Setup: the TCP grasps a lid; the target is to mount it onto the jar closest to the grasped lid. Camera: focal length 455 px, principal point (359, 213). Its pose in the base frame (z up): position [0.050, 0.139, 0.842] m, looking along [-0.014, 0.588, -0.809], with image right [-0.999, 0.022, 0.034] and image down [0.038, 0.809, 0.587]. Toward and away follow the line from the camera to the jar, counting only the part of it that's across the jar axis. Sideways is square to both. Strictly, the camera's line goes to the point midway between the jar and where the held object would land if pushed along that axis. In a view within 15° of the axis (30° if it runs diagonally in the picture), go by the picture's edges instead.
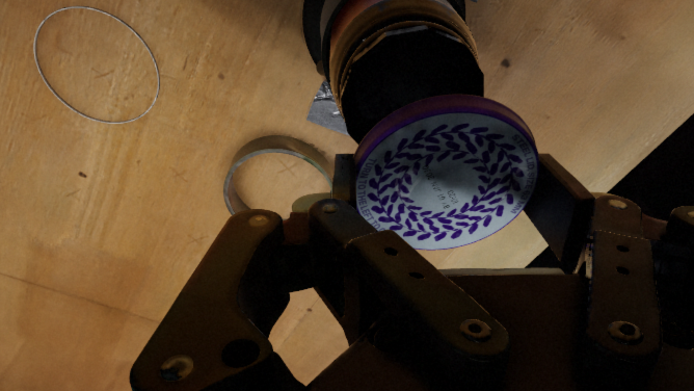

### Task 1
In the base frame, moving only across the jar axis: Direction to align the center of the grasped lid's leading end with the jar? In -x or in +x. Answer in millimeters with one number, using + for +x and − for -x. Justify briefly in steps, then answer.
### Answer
Move right ≈ -1.5 mm, along [-0.94, -0.34, 0.00]
Move away from the camera ≈ -11.9 mm, along [-0.34, 0.94, 0.00]
x: -1.5 × -0.94 + -11.9 × -0.34 = 5.5 mm
Answer: 5.5
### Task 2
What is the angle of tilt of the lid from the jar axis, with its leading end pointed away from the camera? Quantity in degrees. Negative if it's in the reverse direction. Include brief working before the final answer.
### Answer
If it were straight, the lid would be seen about 33° from end-on
It's seen about 42° from end-on
Its back end leans 42 - 33 = 9° away from the camera, so its leading end points towards the camera
Answer: -9
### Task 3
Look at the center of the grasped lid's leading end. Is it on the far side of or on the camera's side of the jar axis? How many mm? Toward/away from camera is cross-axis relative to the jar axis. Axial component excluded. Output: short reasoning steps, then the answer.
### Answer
Leading end at (441, 175), jar at (413, 104)
Gap along the axis ≈ 39.6 mm
Pushed straight on, it lands at (424, 127)
Its miss has a component of 25.6 px away from the camera
Scale that way ≈ 2.16 px/mm
Offset = 25.6 / 2.16 = 11.9 mm
Answer: 11.9 mm to the far side
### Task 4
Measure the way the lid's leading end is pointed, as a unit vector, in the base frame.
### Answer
[0.00, -0.15, -0.99]
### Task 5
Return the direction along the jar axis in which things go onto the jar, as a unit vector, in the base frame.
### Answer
[0.00, 0.00, -1.00]
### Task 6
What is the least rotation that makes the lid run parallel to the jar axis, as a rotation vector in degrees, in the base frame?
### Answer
[9, 0, 0]
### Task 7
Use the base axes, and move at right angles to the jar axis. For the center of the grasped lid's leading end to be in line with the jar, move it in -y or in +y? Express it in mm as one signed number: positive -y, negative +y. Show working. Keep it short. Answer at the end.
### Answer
Move right ≈ -1.5 mm, along [-0.94, -0.34, 0.00]
Move away from the camera ≈ -11.9 mm, along [-0.34, 0.94, 0.00]
y: -1.5 × -0.34 + -11.9 × 0.94 = -10.7 mm
Answer: 10.7
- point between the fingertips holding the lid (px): (436, 171)
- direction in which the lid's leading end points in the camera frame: [-0.04, -0.70, 0.71]
